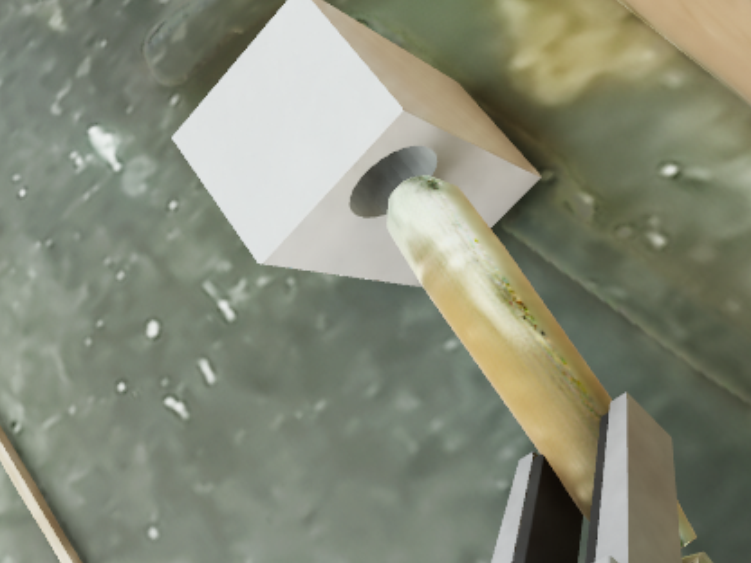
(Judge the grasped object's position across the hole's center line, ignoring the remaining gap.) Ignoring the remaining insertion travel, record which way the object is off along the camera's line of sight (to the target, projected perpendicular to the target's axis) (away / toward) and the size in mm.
Away, 2 mm

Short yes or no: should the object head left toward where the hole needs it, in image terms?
Yes

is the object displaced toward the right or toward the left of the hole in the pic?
toward the right

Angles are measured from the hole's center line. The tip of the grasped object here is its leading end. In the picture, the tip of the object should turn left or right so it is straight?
left

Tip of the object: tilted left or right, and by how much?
Right by 4°

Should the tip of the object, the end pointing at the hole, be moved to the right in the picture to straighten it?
No
